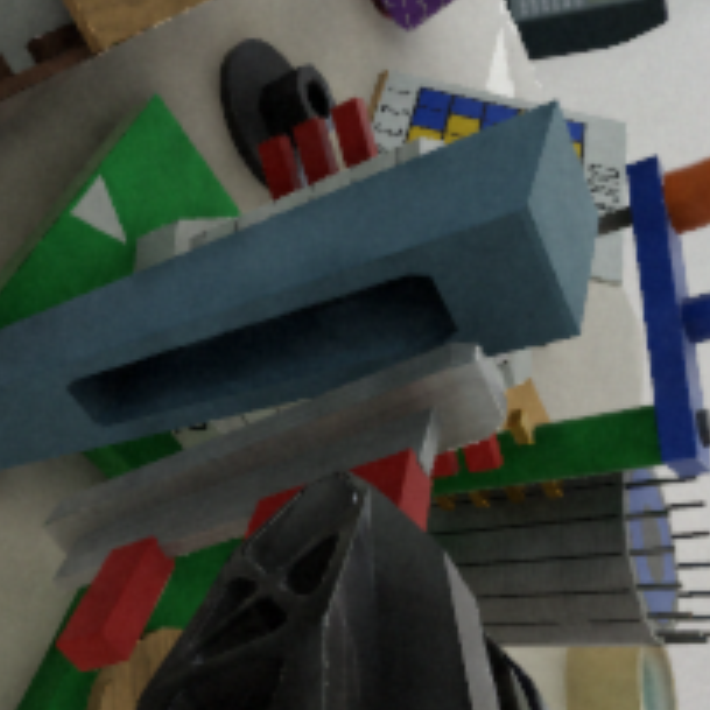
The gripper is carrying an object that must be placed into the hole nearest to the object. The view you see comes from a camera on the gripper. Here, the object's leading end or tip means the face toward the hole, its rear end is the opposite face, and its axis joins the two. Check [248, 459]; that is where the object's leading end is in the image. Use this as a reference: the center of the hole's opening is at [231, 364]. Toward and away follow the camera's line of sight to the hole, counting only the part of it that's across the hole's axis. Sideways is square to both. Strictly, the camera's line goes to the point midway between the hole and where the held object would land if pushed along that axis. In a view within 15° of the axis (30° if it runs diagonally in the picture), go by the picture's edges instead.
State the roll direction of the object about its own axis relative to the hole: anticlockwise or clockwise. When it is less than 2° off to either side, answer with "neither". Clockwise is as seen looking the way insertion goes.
Anticlockwise
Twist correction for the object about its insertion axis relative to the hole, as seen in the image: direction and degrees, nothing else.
clockwise 3°
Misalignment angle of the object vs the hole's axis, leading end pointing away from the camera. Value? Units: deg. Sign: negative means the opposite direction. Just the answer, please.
+11
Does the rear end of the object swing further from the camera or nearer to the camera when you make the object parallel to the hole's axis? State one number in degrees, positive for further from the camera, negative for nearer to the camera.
+11
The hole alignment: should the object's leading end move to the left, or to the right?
Left
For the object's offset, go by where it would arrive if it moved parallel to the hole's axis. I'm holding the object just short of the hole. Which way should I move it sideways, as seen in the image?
Left.
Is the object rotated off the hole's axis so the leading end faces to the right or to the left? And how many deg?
Left, 1°
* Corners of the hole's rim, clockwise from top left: [61, 384], [427, 268], [462, 336], [99, 428]
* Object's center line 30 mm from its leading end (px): [186, 595]
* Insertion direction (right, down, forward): [0.35, -0.69, 0.63]
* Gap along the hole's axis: 19.5 mm
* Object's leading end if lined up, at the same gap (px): [186, 439]
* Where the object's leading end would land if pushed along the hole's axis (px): [289, 381]
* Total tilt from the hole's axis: 12°
